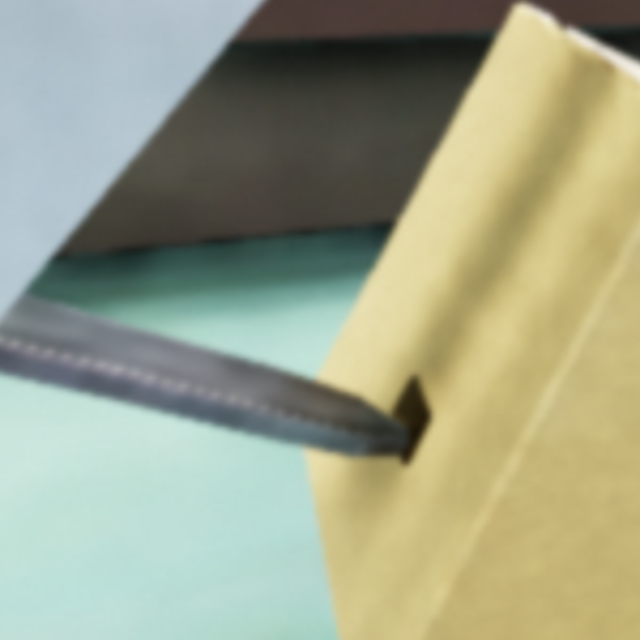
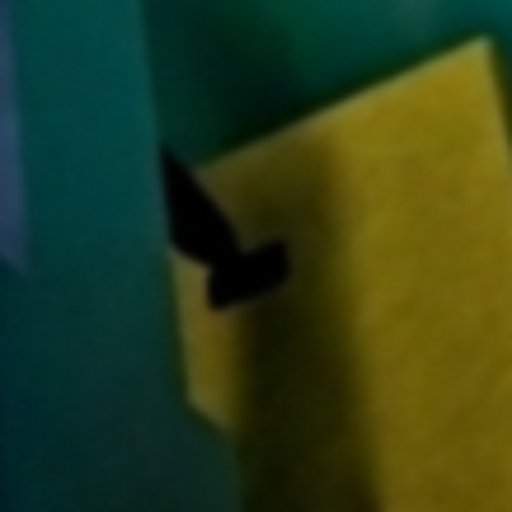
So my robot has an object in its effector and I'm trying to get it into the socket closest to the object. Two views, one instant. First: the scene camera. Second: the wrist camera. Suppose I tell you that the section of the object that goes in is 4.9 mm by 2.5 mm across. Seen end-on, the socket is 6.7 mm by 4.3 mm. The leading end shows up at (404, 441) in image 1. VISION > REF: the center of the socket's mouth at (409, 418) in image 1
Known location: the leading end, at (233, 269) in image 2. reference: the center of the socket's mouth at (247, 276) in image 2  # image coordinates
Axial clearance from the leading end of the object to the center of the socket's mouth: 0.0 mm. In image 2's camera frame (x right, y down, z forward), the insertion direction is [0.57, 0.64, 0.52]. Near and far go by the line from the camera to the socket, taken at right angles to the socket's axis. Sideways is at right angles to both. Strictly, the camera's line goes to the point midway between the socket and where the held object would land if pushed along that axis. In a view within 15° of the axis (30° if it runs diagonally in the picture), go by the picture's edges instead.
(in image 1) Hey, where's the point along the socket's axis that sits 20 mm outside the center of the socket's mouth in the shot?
(136, 338)

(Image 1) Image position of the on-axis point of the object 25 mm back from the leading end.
(43, 344)

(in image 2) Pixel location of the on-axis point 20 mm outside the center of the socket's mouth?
(101, 108)

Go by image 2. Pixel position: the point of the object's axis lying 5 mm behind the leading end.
(198, 229)

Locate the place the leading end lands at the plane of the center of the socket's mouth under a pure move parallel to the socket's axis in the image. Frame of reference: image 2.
(233, 269)

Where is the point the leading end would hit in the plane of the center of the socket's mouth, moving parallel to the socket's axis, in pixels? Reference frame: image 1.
(404, 441)

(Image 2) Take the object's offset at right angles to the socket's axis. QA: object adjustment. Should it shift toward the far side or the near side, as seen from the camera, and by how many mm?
Near side, 2 mm

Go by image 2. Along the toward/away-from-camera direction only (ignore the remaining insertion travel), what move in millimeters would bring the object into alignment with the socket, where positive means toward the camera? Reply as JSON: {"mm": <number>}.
{"mm": 2}

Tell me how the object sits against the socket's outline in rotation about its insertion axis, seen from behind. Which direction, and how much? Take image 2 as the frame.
Clockwise, 14 degrees

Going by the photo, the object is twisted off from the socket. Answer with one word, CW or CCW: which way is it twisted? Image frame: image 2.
CW
